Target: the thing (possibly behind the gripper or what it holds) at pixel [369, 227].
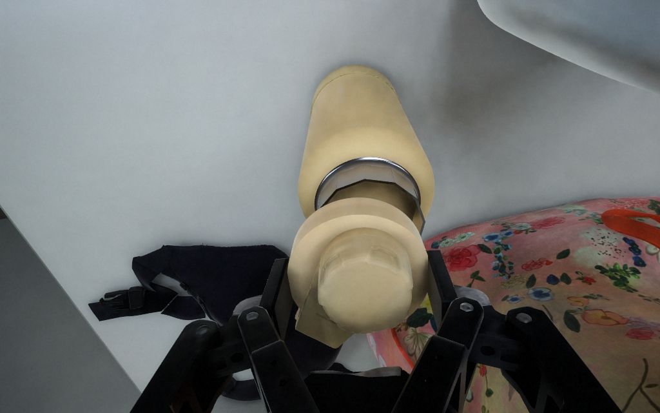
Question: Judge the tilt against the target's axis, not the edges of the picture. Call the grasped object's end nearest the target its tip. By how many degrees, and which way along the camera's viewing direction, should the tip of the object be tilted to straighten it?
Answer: 6° toward the camera
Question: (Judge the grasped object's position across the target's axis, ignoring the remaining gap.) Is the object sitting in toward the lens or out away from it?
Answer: out
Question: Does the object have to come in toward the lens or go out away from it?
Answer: in
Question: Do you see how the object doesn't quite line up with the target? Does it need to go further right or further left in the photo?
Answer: It needs to go further right.
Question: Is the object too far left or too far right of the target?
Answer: left
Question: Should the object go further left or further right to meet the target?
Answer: right
